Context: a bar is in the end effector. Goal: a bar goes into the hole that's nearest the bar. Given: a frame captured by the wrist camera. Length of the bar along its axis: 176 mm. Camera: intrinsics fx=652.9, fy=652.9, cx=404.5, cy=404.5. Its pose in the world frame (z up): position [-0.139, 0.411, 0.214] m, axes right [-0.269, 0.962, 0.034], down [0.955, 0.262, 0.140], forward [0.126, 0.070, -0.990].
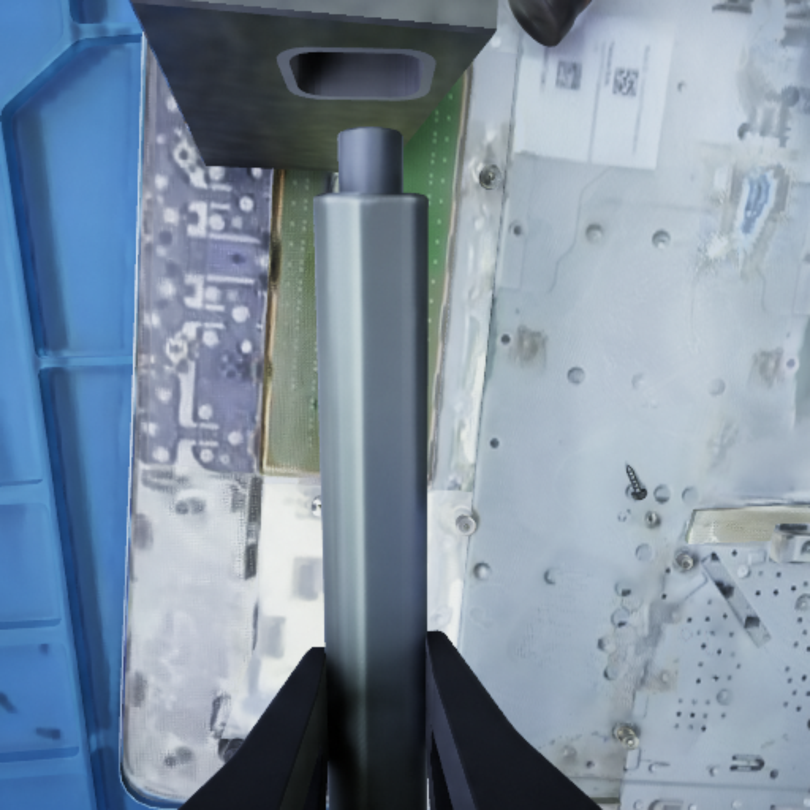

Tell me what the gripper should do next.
Move the bar 2 mm left. Then slide it straight in.

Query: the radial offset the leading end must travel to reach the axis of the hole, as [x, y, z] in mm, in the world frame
[0.5, -1.8, -0.3]

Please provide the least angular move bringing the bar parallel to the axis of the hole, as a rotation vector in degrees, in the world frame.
[0, -1, 0]

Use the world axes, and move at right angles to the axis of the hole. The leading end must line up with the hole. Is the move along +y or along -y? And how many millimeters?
-y, 2 mm

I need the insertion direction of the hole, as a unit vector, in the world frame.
[-0.96, -0.27, 0.00]

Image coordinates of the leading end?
[370, 134]

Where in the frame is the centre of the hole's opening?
[357, 76]

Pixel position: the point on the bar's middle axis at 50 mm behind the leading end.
[374, 461]

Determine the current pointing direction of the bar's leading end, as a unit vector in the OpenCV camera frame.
[0.00, -0.99, -0.16]

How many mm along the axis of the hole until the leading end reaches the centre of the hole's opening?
8 mm

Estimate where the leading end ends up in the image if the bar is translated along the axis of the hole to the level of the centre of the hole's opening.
[370, 76]
